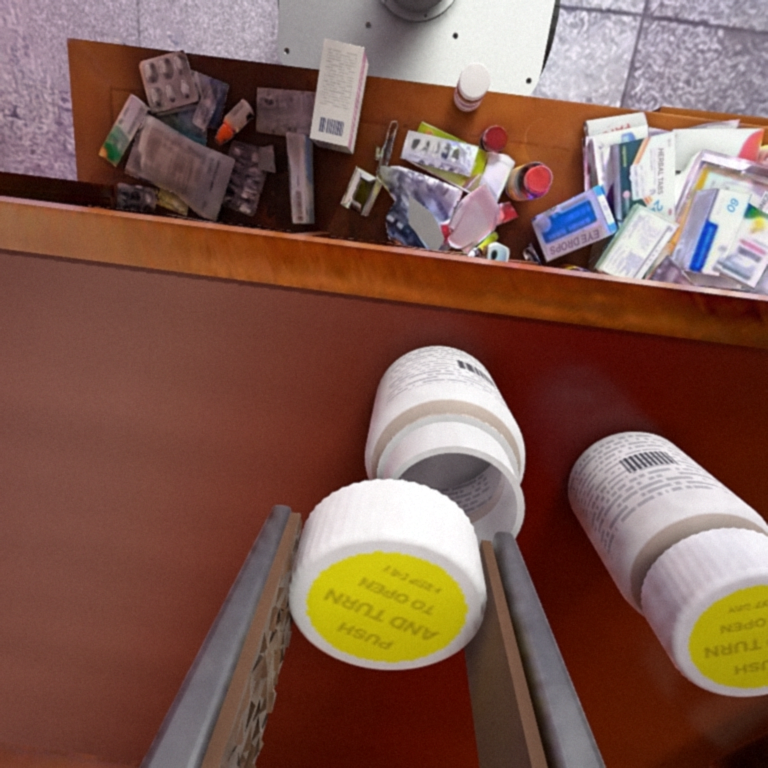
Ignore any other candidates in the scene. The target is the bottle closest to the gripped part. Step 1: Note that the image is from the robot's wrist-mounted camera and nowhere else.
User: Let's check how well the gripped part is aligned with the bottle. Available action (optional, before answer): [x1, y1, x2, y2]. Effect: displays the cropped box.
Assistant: [190, 330, 580, 720]
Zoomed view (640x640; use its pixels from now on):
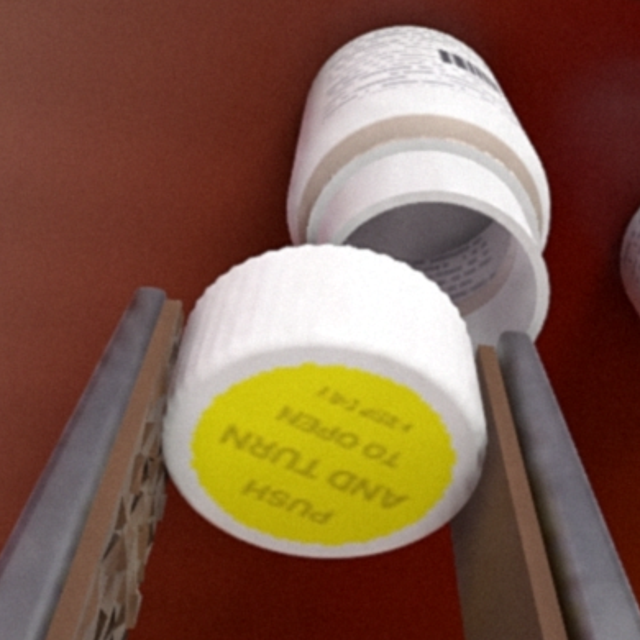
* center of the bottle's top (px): (429, 297)
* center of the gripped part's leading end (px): (326, 360)
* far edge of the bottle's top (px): (430, 395)
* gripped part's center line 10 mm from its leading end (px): (323, 424)
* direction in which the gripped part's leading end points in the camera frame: [0.04, -0.44, 0.89]
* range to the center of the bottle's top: 10.8 cm
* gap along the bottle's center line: 4.7 mm
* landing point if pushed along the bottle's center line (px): (327, 338)
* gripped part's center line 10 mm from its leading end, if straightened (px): (322, 414)
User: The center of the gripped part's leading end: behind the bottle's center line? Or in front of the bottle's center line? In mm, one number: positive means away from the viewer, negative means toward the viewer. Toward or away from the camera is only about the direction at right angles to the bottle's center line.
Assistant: 6.1
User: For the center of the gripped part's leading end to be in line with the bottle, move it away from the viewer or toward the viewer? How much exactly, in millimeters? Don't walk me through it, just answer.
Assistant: 6.1 mm toward
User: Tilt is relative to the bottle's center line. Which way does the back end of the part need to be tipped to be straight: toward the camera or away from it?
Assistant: The back end needs to be tipped toward the camera.
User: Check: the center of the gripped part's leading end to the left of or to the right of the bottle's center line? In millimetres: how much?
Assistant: 13.8 mm left
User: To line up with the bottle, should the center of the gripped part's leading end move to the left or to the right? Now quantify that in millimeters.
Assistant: 13.8 mm right
